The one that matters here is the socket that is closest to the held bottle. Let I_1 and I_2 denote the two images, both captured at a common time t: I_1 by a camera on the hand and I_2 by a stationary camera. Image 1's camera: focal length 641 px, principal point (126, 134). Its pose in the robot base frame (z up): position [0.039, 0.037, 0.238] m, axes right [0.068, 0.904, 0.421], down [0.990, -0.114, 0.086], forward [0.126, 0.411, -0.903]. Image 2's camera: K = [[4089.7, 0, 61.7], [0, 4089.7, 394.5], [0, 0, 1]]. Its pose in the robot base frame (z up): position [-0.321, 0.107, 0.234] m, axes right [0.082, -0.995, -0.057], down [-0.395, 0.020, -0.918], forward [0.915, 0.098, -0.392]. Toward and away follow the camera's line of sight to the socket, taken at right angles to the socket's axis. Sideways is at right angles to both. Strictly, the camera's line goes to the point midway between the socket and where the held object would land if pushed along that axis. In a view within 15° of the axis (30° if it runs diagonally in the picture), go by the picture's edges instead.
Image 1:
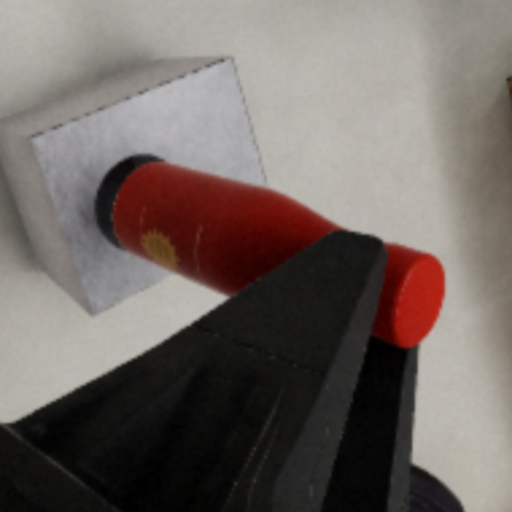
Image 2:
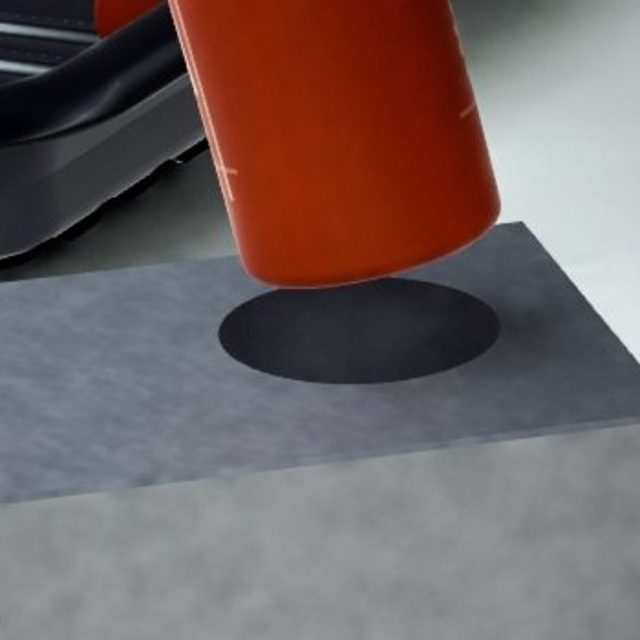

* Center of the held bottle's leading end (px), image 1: (148, 208)
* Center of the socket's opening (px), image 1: (141, 203)
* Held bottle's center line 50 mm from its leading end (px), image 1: (289, 259)
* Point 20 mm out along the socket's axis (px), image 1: (173, 216)
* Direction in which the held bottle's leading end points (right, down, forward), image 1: [-0.62, -0.14, 0.77]
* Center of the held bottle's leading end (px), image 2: (377, 250)
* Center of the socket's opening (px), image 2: (359, 328)
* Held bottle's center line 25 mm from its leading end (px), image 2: (318, 26)
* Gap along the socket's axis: 9.2 mm
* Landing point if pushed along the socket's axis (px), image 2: (379, 331)
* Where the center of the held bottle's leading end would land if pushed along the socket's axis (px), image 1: (134, 202)
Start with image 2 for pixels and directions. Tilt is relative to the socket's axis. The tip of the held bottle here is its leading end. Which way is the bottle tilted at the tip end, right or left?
Right
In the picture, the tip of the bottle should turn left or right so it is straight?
left
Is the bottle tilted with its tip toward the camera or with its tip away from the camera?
It's tilted 5.4° with its tip toward the camera.
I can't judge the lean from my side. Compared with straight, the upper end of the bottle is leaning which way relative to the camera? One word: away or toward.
away
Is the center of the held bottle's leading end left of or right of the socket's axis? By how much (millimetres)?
Right, 2.2 mm
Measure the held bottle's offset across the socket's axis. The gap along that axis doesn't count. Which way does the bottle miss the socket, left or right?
right
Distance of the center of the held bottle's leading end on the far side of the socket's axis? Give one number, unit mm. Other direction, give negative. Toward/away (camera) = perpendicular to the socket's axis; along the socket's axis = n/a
-0.8
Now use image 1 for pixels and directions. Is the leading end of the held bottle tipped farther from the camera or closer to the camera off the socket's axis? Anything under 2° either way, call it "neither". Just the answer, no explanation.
Closer
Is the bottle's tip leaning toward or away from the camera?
It's leaning toward the camera.
